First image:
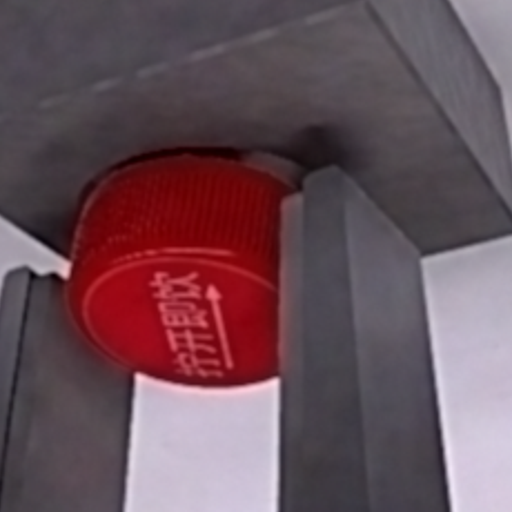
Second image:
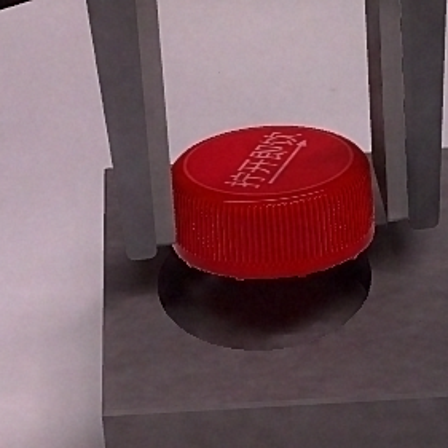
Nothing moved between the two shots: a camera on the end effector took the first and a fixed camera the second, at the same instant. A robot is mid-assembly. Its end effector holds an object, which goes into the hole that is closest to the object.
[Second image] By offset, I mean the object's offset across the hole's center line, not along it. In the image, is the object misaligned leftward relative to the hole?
No
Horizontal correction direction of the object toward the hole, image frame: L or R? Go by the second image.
L
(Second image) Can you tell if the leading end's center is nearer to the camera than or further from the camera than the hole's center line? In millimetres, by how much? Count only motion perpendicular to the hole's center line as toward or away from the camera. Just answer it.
further, 3 mm
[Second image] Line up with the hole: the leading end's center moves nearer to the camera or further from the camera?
nearer
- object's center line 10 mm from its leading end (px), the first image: (196, 308)
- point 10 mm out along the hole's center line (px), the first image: (206, 286)
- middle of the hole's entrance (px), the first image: (205, 212)
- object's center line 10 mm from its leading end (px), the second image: (269, 176)
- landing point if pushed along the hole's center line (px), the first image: (206, 199)
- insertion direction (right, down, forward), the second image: [0.08, 0.74, 0.66]
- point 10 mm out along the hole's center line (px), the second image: (260, 227)
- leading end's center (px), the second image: (273, 238)
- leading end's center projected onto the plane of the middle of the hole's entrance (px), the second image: (275, 266)
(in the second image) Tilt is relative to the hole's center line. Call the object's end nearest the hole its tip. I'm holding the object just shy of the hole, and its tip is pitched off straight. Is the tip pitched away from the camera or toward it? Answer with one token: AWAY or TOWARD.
TOWARD
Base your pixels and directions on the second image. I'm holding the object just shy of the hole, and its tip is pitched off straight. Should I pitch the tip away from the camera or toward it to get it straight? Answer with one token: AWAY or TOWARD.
AWAY
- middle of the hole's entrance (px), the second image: (264, 279)
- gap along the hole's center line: 5 mm
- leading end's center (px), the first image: (206, 240)
